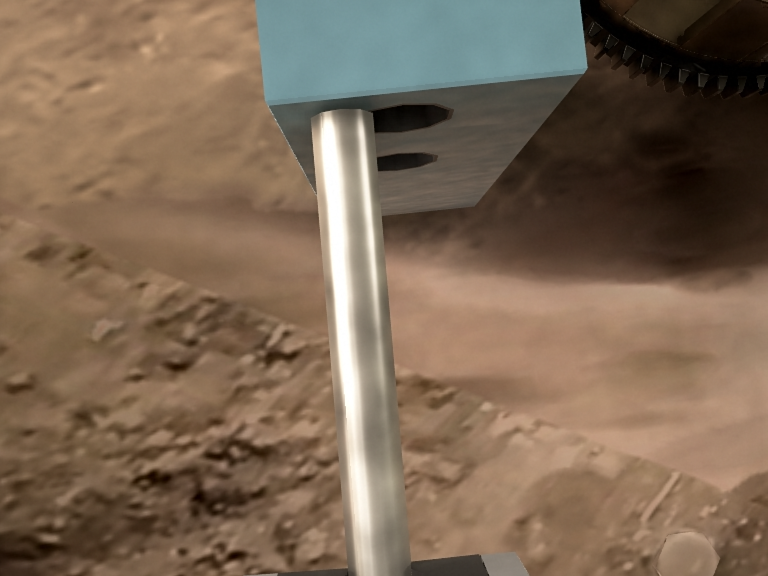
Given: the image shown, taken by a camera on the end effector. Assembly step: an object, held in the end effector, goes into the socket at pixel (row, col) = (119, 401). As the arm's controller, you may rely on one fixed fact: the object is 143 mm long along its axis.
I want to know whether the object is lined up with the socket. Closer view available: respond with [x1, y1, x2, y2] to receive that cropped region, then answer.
[170, 30, 500, 360]
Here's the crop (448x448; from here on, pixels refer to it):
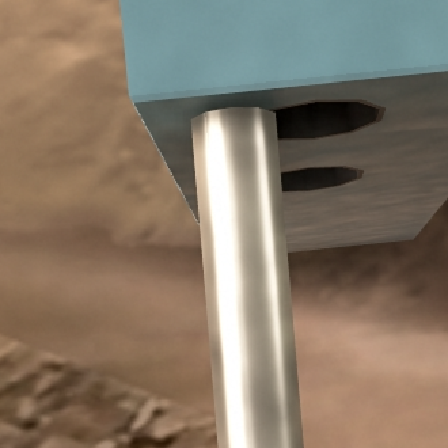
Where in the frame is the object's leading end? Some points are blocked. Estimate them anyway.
(233, 119)
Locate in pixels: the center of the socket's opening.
(314, 121)
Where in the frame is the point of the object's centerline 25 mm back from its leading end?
(254, 362)
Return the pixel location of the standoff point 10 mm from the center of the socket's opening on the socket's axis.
(323, 212)
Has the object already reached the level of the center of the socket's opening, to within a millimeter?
yes
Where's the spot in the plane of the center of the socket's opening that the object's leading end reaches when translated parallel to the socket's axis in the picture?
(233, 113)
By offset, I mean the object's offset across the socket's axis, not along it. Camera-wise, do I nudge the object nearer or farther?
farther
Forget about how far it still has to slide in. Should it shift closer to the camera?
No
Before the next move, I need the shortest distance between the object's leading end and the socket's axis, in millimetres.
10 mm
